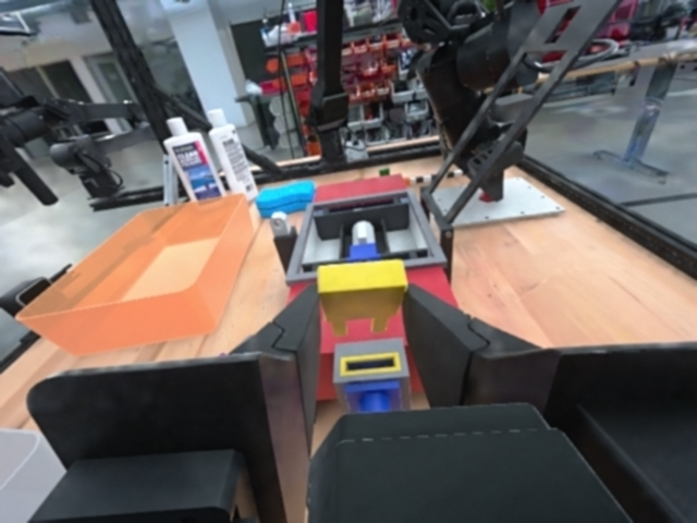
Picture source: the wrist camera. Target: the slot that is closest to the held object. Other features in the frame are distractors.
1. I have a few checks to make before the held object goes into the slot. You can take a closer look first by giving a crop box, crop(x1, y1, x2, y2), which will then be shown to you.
crop(220, 160, 480, 420)
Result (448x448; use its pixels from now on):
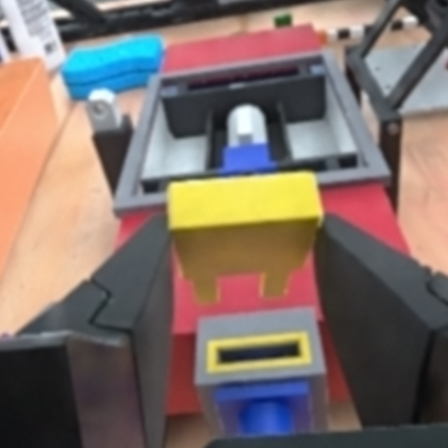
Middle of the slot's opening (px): (257, 351)
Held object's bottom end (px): (239, 298)
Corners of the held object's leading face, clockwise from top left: (198, 297), (279, 290), (280, 299), (198, 306)
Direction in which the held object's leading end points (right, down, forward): [0.02, 0.53, 0.85]
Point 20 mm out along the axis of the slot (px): (250, 312)
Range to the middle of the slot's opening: 17.9 cm
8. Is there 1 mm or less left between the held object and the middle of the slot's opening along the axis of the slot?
No
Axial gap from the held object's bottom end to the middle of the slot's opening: 29 mm
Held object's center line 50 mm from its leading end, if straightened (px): (211, 159)
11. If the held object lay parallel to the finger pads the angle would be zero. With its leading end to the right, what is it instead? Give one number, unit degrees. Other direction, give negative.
+1
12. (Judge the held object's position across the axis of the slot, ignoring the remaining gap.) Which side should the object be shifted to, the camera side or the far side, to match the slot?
The far side, 1 mm.
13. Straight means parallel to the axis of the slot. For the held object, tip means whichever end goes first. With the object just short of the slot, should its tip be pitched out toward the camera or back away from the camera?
Out toward the camera
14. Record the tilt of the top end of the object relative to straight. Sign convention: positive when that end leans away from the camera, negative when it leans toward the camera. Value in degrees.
-24°
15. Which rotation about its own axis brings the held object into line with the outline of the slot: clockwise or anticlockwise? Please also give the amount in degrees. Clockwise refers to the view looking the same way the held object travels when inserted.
Clockwise, 3 degrees
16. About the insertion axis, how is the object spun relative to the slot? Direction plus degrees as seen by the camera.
CCW 3°
